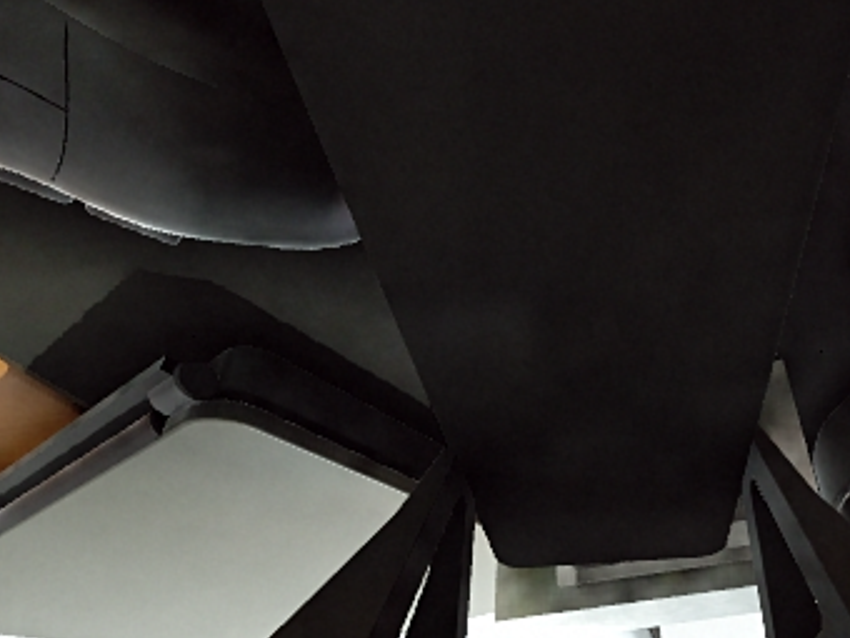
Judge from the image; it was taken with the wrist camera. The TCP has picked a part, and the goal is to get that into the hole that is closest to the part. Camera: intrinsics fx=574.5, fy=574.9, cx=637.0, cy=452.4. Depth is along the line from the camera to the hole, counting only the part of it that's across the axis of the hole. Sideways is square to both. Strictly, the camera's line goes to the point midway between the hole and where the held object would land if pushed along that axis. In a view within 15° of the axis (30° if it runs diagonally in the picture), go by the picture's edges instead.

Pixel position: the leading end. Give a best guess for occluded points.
(611, 552)
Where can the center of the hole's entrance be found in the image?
(667, 551)
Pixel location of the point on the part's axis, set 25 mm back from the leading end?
(609, 513)
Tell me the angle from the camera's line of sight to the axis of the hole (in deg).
21
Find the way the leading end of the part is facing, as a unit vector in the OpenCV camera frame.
[0.00, 0.61, 0.79]
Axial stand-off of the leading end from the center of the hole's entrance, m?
0.0081 m
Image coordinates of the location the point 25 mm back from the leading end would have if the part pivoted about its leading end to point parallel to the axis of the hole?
(593, 524)
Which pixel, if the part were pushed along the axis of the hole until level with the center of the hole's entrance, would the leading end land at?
(617, 559)
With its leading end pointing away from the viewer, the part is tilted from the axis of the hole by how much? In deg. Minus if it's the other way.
-2
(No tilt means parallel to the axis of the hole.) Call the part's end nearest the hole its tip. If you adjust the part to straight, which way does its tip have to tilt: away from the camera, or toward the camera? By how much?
Away from the camera, 2 degrees
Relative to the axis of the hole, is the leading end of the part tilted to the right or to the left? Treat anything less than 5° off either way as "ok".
Left
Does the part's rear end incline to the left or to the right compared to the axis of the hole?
Right
